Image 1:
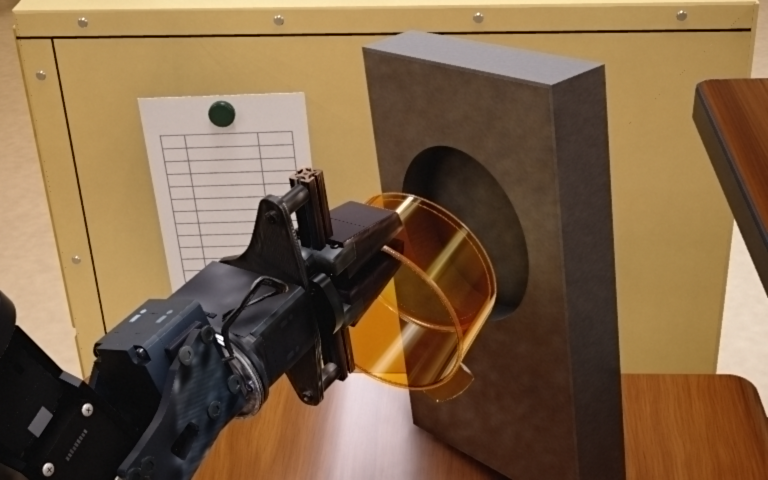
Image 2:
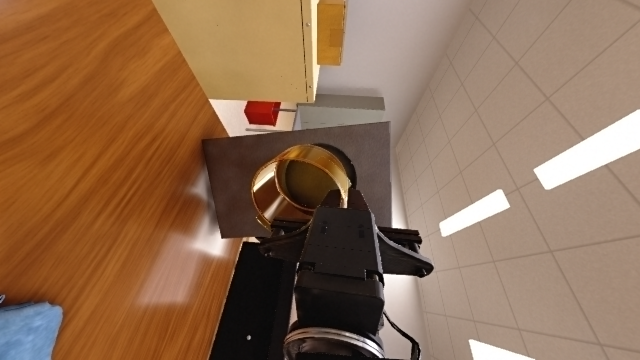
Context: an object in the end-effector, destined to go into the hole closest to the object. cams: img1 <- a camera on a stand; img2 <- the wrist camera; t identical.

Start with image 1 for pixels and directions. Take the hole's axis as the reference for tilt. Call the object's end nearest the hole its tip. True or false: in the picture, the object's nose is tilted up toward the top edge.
True

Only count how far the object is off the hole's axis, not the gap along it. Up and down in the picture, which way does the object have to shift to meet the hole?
Up

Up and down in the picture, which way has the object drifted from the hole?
Down

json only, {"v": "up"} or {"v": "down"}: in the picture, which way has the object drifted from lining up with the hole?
{"v": "down"}

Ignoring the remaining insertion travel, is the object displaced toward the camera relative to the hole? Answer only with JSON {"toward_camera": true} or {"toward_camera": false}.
{"toward_camera": false}

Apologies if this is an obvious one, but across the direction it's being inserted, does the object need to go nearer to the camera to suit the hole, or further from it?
nearer

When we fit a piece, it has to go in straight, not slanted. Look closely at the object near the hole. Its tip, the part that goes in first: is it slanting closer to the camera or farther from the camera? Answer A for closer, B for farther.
B
